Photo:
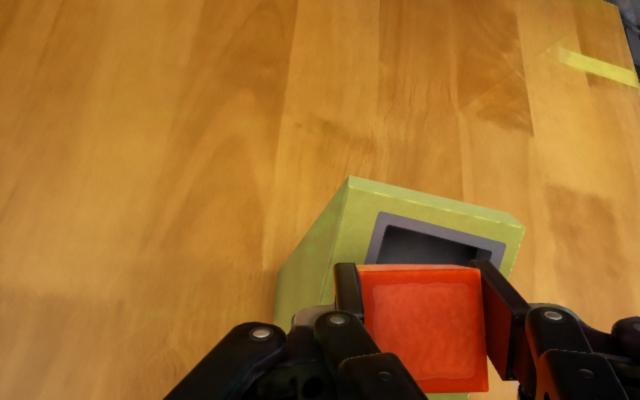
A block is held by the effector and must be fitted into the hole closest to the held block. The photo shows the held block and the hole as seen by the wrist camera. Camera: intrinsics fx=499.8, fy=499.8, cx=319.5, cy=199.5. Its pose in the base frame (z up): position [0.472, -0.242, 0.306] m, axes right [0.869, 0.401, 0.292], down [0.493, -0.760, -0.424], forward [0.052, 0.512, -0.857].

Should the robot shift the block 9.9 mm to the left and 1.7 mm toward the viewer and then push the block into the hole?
Not yet. That move goes the wrong way. Tilt the block's rear end 10° to the left and 16° away from the viewer, pivoting on its leading end. Roll it 15° clockwise, as seen from its rear end. Shift the block 9.9 mm to the right and 1.7 mm toward the viewer. Then push it straight in.
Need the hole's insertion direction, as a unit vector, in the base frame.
[0.00, 0.69, -0.72]
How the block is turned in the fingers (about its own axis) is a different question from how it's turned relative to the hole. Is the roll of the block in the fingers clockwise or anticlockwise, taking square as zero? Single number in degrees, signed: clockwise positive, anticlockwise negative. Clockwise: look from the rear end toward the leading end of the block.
-1
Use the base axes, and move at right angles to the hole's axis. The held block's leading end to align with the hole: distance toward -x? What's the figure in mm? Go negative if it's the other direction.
-5.6
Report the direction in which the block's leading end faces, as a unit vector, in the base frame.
[0.08, 0.43, -0.90]
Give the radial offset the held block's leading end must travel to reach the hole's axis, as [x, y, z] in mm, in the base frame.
[5.6, 6.0, 5.8]
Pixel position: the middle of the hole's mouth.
(425, 287)
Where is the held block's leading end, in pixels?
(405, 317)
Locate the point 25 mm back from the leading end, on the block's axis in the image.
(420, 328)
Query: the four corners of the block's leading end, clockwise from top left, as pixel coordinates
(352, 264), (454, 262), (459, 370), (355, 373)
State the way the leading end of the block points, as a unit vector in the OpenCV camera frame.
[-0.02, 0.09, 1.00]
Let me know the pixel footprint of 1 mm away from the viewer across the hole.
2.4
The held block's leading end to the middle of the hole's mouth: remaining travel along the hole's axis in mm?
16.6 mm
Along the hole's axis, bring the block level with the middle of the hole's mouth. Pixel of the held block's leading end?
(401, 297)
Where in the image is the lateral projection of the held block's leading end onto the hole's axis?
(431, 306)
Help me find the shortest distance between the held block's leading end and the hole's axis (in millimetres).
10.1 mm
